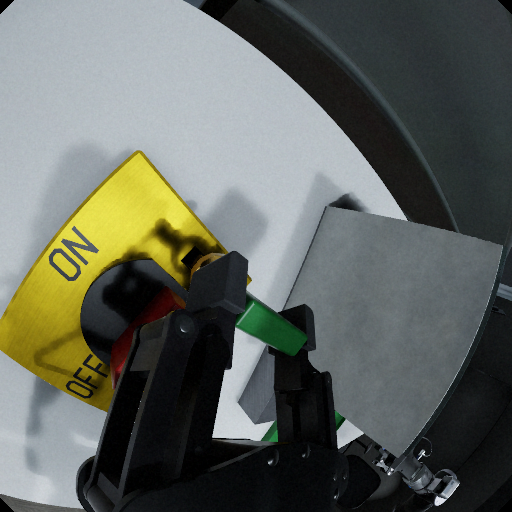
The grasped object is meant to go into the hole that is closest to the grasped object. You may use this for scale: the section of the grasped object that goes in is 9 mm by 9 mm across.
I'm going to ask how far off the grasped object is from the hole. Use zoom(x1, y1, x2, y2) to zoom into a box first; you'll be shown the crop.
zoom(150, 210, 250, 310)
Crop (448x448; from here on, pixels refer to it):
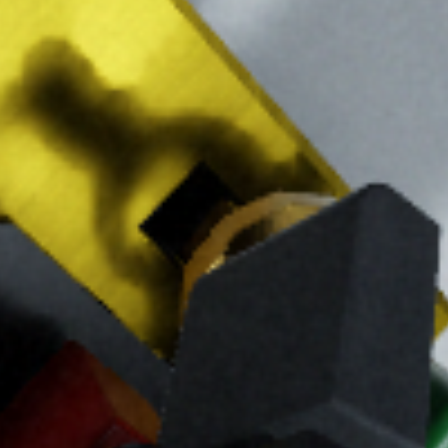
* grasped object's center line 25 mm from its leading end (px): (293, 308)
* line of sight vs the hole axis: 25°
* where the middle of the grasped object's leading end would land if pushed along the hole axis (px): (217, 237)
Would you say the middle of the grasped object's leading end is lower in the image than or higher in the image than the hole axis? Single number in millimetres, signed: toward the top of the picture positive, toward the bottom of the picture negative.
-2.3
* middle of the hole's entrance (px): (199, 223)
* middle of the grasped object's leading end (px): (219, 239)
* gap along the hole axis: 0.8 mm
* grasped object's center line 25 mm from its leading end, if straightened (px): (296, 305)
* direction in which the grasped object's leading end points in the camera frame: [-0.52, -0.27, 0.81]
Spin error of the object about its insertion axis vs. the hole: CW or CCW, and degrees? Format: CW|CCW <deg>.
CCW 8
